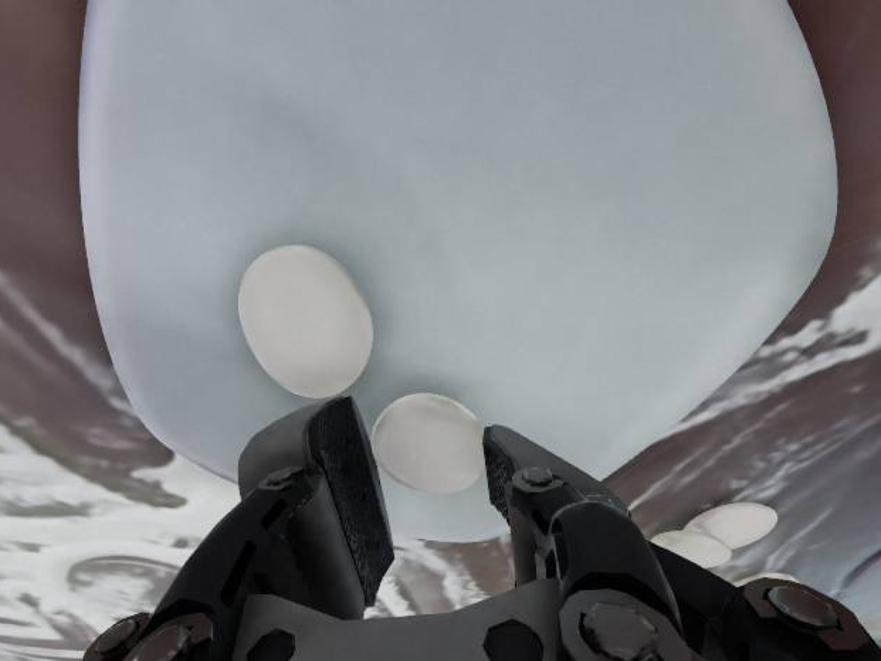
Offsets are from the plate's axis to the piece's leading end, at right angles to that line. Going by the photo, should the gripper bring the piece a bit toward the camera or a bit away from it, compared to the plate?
A bit toward the camera, 28 mm.

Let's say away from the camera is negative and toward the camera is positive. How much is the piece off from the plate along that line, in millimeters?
-28 mm

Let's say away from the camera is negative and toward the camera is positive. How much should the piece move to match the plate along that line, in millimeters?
+28 mm

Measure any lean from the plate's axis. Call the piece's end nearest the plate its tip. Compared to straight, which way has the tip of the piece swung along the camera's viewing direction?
Away from the camera

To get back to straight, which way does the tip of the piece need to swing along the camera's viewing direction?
Toward the camera

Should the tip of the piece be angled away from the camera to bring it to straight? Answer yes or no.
no

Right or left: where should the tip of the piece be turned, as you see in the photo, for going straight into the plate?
left
